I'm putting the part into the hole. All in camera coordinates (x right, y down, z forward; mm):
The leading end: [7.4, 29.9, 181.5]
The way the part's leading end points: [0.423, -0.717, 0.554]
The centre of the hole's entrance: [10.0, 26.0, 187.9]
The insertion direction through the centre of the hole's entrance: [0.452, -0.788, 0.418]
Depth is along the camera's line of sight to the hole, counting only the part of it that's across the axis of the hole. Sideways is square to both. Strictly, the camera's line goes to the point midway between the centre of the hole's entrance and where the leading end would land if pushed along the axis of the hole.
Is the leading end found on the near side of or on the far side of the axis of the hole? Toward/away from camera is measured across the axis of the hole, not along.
Near side

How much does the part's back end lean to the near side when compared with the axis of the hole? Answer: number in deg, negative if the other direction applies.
9

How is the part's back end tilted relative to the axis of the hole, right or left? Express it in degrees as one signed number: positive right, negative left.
0
